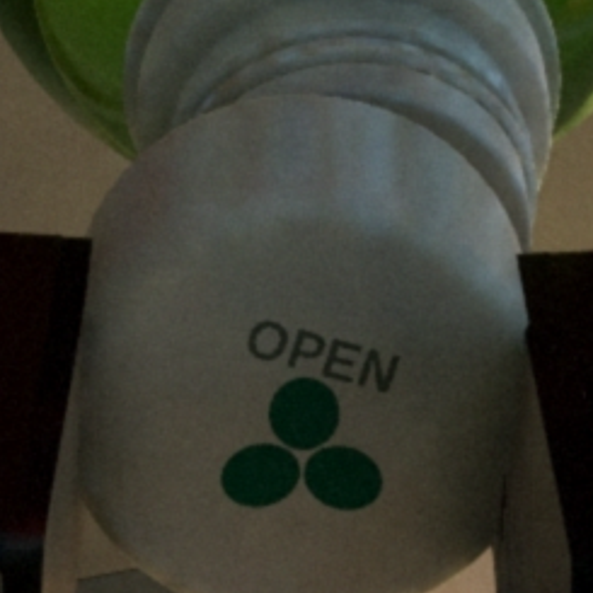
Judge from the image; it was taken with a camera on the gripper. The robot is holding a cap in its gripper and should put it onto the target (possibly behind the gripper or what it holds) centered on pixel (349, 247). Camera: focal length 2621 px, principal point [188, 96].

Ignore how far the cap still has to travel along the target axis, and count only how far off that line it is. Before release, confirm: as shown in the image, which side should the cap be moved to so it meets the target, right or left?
Right
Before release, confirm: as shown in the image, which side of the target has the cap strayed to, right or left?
Left
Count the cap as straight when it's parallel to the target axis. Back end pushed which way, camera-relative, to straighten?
Away from the camera.
